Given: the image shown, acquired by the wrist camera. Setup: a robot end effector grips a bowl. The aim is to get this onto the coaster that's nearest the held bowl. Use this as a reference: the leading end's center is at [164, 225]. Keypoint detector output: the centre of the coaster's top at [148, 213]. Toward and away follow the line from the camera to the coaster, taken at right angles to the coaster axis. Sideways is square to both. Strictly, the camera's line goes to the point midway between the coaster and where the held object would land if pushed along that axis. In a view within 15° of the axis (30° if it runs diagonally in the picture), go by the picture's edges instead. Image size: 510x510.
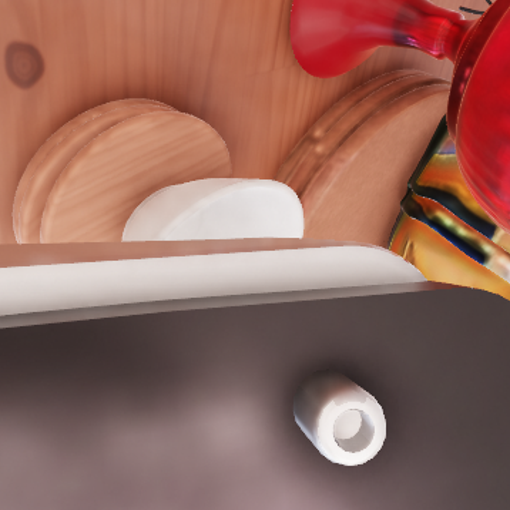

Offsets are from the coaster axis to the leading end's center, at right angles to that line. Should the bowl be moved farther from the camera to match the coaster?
No

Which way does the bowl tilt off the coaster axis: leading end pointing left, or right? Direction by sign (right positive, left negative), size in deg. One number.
-0.2

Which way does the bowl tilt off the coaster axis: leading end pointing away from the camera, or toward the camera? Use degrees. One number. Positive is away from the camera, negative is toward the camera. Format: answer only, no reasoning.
-1.0
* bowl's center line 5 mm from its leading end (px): [170, 232]
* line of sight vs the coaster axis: 47.9°
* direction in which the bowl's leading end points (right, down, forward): [-0.60, -0.49, 0.64]
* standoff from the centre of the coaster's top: 4 mm
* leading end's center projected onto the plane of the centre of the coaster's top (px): [158, 219]
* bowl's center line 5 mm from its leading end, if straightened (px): [170, 232]
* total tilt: 1.0°
